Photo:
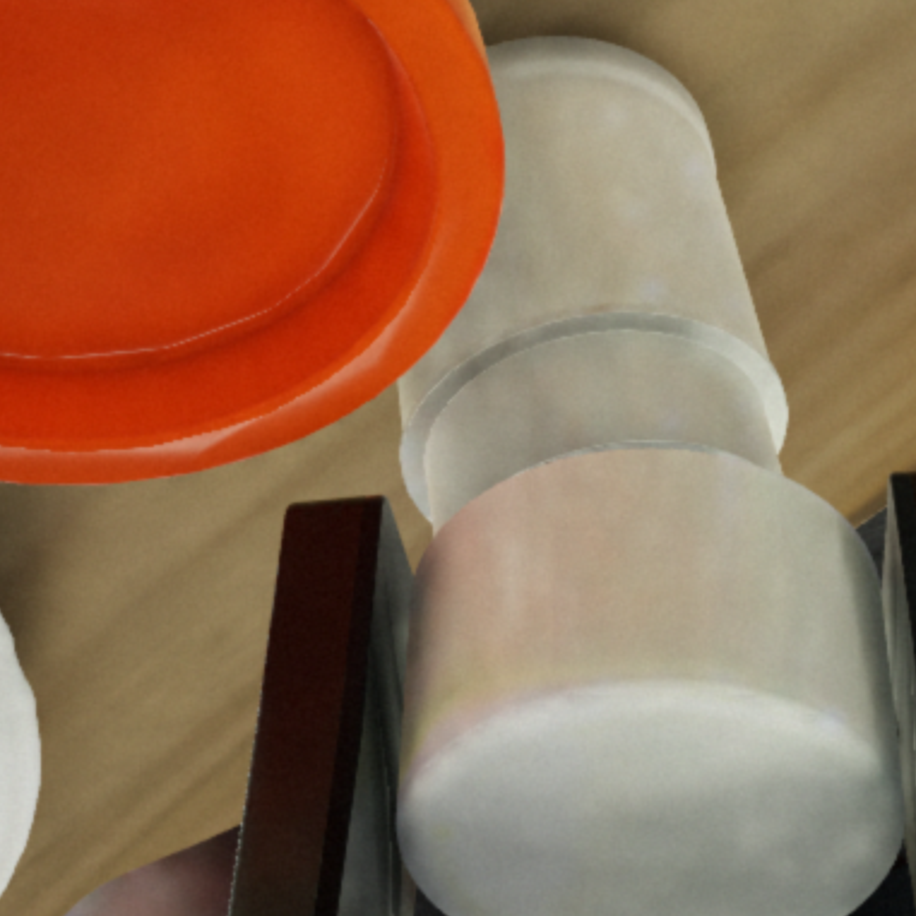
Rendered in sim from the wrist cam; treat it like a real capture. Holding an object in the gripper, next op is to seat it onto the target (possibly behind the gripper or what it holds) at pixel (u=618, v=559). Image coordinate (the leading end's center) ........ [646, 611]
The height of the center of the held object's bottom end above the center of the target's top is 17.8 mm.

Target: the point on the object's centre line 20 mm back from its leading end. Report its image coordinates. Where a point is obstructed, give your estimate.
[651, 854]
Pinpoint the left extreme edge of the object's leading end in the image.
[413, 631]
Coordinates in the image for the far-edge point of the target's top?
[637, 657]
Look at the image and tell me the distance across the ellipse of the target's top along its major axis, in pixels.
360 px
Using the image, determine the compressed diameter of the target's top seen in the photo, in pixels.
213 px
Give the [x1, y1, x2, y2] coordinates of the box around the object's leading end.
[410, 445, 880, 751]
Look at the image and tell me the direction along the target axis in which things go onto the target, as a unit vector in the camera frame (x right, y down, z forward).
[-0.17, -0.79, 0.59]
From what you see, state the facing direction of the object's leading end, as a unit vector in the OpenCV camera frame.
[-0.03, -0.74, 0.67]
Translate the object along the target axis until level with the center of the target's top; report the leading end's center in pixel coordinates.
[609, 418]
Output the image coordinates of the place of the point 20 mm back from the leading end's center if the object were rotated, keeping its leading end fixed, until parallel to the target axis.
[695, 866]
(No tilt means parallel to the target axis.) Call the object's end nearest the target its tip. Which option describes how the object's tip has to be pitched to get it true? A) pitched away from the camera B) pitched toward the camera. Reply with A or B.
B
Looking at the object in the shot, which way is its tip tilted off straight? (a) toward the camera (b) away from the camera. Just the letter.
b
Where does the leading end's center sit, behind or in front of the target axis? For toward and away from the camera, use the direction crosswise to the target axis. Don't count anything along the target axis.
in front
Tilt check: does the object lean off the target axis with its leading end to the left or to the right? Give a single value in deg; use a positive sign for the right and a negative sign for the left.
7
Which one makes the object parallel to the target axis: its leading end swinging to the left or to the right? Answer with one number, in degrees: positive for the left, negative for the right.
7
